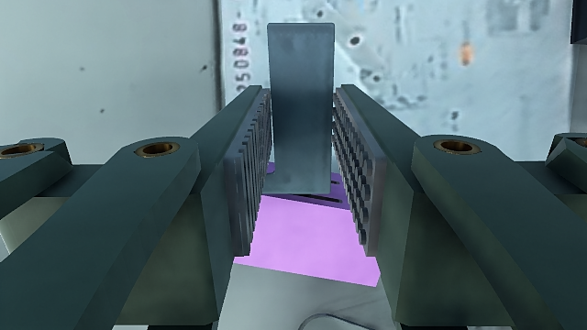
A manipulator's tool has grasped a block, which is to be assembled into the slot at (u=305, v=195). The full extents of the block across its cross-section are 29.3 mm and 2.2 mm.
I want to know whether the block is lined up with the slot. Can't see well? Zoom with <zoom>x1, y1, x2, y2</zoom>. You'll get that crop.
<zoom>150, 0, 430, 280</zoom>
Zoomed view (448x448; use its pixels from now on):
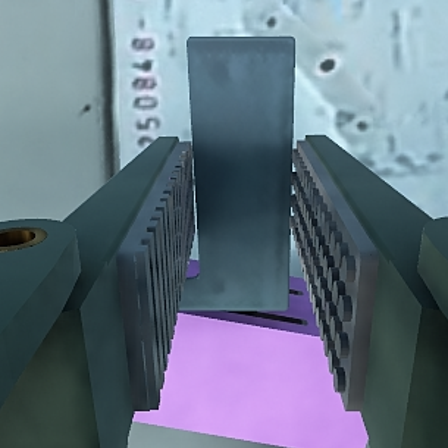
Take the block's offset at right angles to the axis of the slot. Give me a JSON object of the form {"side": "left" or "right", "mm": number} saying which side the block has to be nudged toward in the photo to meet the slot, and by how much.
{"side": "right", "mm": 4.3}
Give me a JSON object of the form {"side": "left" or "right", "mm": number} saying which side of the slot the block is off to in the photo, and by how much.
{"side": "left", "mm": 4.3}
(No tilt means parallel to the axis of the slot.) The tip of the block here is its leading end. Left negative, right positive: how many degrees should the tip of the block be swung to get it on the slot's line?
-8°
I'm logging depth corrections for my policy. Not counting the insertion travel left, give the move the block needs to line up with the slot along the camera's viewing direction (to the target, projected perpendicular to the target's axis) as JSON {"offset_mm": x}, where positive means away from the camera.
{"offset_mm": 7.9}
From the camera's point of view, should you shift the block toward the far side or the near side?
The far side
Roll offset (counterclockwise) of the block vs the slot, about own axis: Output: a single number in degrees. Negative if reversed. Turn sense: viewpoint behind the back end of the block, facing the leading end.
3
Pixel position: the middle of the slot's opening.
[248, 312]
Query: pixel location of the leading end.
[232, 310]
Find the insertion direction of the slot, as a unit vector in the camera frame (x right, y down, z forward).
[-0.16, 0.90, 0.41]
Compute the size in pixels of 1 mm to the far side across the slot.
1.8
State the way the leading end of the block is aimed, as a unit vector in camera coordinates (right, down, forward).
[-0.02, 0.92, 0.40]
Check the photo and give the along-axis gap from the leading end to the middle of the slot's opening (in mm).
4.1 mm
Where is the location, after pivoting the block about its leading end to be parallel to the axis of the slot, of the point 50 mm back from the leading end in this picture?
[269, 113]
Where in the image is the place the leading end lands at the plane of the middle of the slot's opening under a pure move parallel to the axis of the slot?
[229, 324]
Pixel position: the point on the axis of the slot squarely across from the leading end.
[250, 299]
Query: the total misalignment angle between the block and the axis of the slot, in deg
8°
